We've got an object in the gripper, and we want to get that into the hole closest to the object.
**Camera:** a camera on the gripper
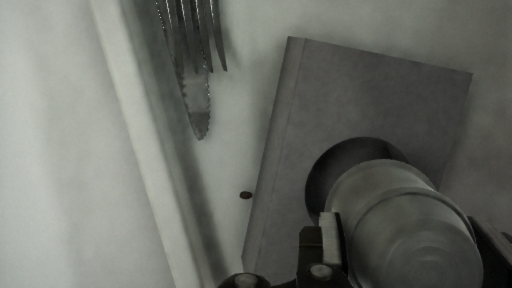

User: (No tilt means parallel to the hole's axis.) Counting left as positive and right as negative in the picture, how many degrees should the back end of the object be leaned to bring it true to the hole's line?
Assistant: -11°
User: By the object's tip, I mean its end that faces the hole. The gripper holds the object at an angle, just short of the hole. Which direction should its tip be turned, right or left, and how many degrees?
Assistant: Left, 11 degrees
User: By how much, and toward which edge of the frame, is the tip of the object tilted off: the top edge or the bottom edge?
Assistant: 9° toward the bottom edge
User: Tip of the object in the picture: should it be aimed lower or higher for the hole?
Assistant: higher
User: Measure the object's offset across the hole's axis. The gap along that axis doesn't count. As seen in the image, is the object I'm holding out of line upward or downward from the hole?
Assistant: downward
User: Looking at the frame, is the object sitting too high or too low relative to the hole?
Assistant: Too low
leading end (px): (381, 216)
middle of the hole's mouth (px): (360, 191)
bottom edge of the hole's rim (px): (357, 243)
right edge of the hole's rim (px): (414, 189)
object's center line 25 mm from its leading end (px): (394, 231)
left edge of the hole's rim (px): (304, 193)
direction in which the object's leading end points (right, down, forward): [0.09, -0.07, 0.99]
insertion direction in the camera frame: [-0.10, -0.24, 0.97]
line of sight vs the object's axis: 16°
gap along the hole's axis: 0.0136 m
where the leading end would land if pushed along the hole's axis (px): (370, 204)
